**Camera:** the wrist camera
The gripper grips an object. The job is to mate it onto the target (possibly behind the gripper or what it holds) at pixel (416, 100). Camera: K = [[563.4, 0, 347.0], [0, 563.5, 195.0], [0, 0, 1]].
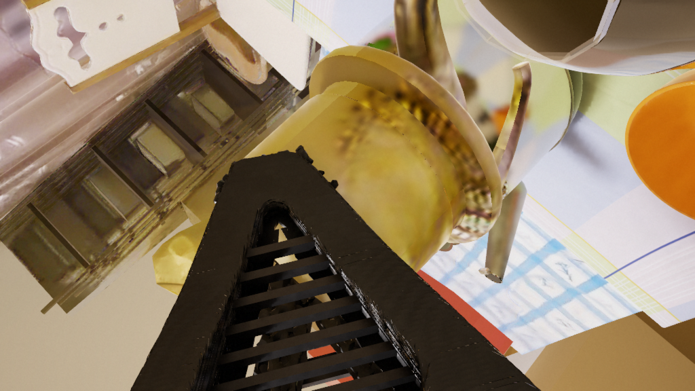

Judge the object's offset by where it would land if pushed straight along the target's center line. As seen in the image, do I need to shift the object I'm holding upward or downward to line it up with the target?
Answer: upward
